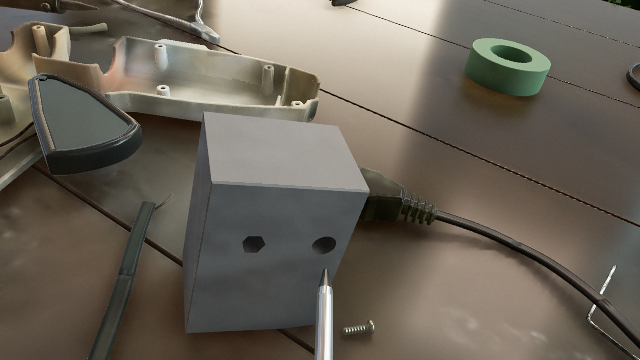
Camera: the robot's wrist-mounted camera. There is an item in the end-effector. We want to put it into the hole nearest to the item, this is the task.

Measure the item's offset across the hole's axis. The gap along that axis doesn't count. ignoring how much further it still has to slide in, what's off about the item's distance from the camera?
it's too far

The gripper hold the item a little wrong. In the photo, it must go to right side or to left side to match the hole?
Right side

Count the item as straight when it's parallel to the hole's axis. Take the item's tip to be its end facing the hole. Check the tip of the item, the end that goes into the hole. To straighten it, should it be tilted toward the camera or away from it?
Toward the camera

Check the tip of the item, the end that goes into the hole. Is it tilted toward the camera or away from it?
Away from it

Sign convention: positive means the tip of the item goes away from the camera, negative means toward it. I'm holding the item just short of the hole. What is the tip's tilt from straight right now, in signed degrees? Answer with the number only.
4

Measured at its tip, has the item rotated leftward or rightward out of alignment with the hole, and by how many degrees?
Rightward, 15°

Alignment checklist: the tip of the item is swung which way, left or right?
right
